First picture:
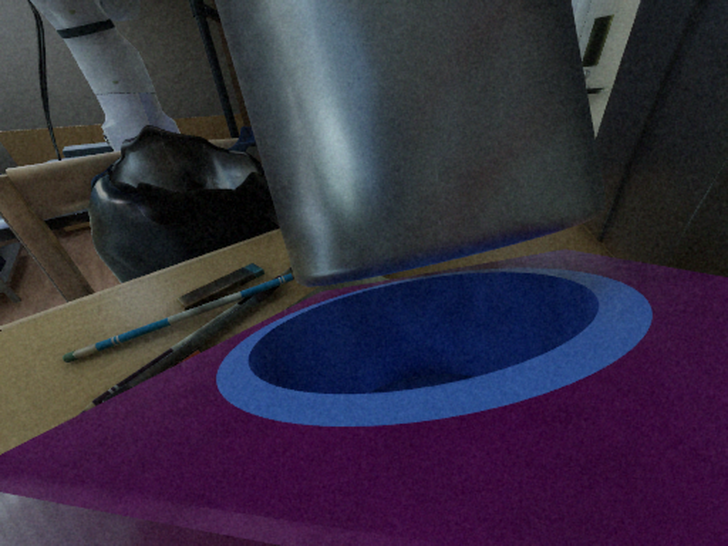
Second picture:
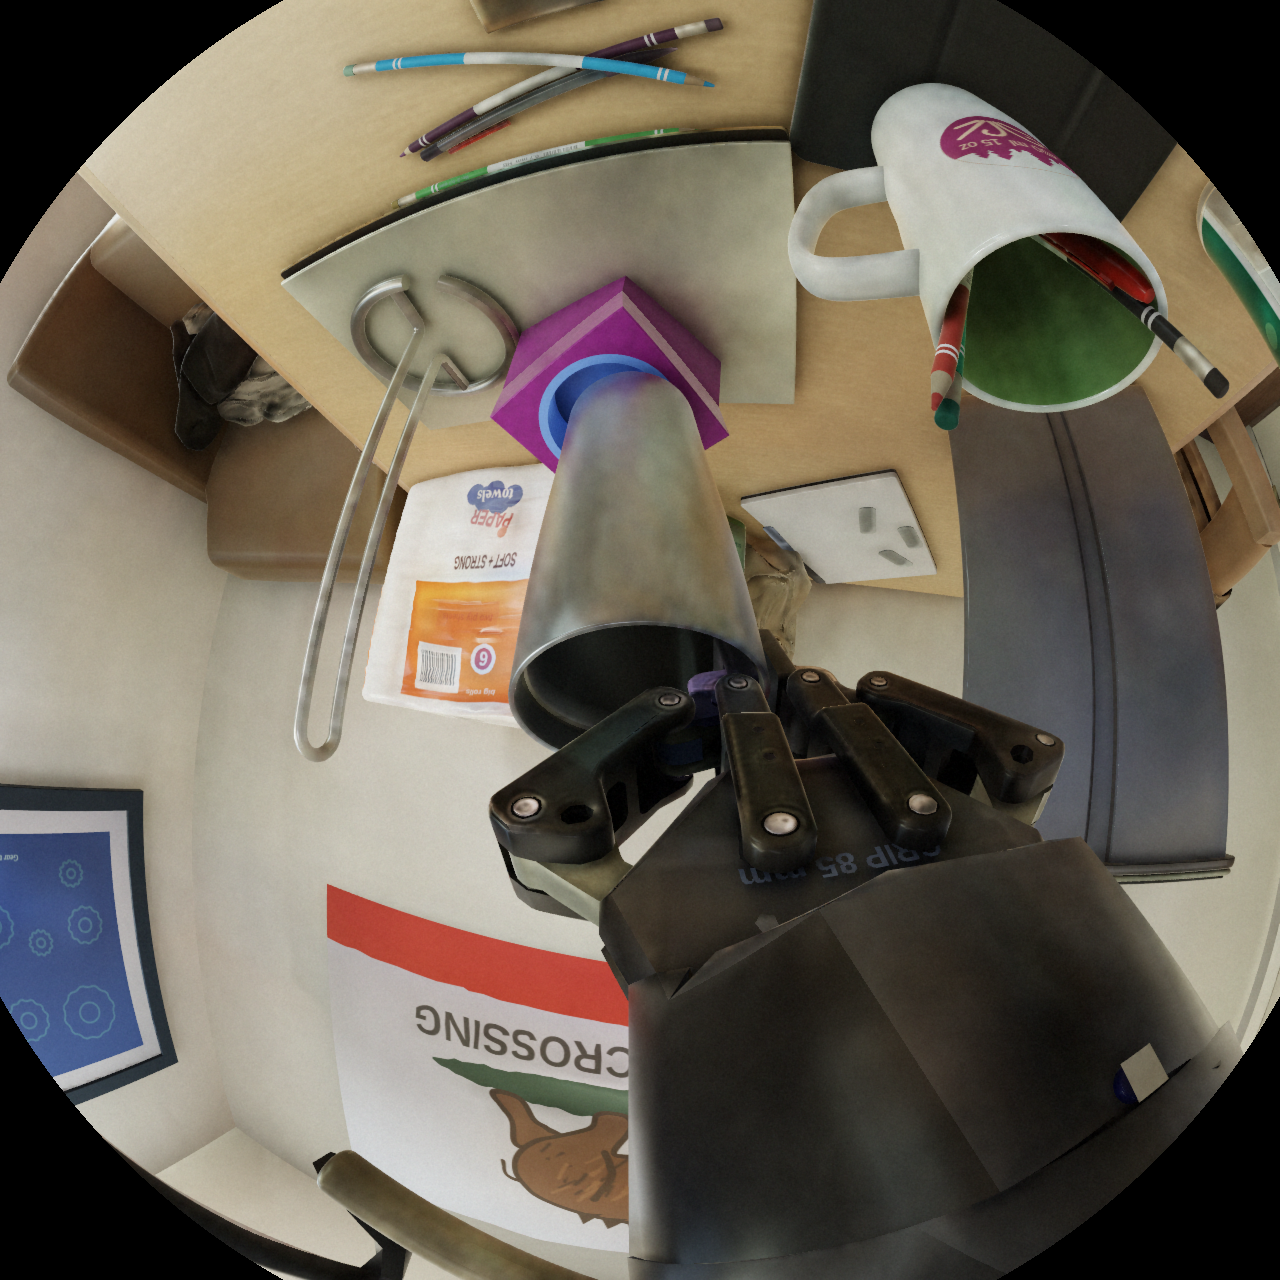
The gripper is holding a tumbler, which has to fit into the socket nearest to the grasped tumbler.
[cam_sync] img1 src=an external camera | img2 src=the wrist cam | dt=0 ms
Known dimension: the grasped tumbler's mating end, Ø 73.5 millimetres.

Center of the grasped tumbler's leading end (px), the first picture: (429,253)
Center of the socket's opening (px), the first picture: (403,306)
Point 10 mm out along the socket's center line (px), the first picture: (395,268)
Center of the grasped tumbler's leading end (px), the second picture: (631,428)
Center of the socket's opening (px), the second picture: (609,419)
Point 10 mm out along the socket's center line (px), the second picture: (609,427)
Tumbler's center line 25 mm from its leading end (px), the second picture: (632,447)
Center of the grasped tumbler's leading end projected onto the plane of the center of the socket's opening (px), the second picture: (631,419)
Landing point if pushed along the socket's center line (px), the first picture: (437,292)
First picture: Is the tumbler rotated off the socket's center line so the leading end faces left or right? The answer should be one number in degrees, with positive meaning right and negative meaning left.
+2
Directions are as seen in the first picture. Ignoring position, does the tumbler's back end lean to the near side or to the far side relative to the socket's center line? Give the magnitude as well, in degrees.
1 deg to the far side
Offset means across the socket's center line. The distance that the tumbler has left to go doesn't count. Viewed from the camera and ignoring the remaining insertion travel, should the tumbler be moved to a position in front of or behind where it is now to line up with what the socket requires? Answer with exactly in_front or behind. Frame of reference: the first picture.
in_front
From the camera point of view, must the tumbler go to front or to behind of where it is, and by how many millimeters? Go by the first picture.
To front, 9 mm
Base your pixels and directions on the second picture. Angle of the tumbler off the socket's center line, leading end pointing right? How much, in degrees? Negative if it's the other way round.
0
